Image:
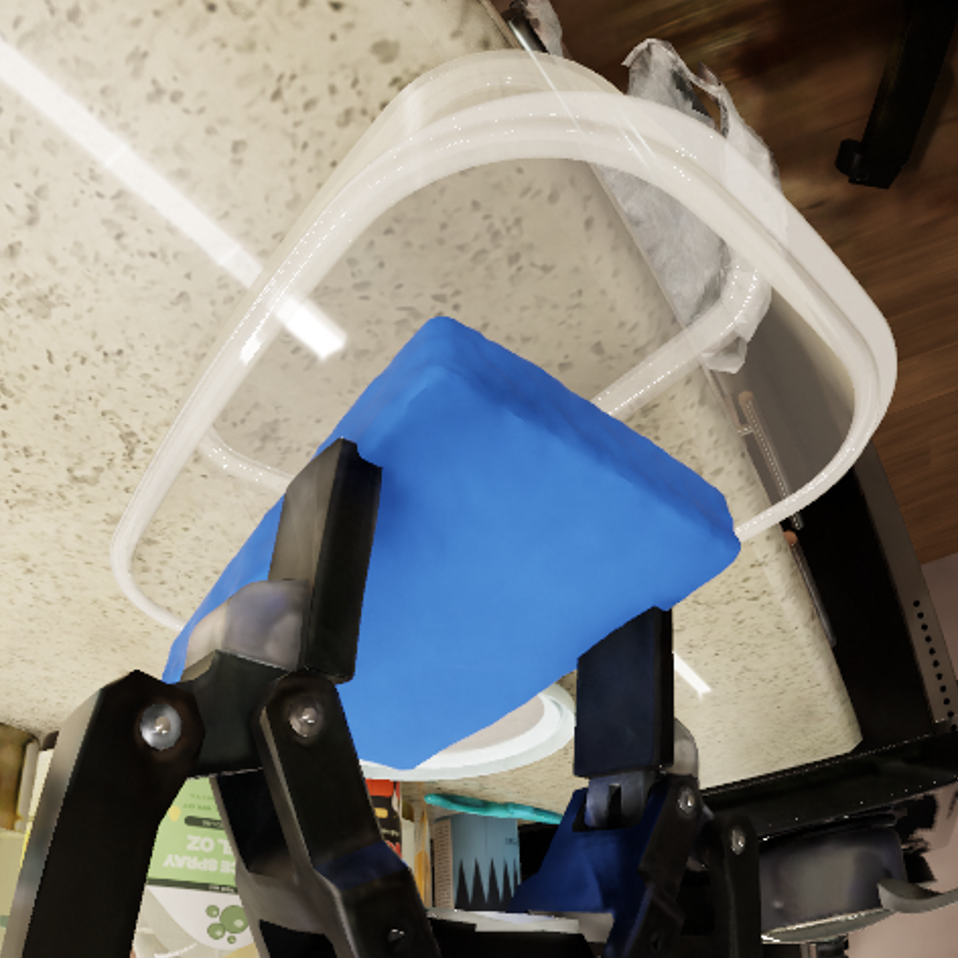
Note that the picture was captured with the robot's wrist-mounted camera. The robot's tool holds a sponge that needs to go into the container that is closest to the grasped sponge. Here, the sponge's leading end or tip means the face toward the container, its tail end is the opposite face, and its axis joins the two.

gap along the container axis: 13 mm
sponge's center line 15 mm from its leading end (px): (419, 633)
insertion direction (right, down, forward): [-0.05, -0.86, 0.50]
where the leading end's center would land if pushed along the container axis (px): (417, 527)

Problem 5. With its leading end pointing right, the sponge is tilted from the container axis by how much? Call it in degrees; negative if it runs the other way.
-1

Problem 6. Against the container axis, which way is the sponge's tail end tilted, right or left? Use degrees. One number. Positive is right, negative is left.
1
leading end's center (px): (417, 576)

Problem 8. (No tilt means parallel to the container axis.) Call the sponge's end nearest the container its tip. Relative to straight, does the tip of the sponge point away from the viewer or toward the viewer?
away
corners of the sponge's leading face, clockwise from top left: (441, 296), (727, 493), (407, 724), (165, 644)
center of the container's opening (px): (453, 526)
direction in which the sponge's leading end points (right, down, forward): [-0.08, -0.77, 0.63]
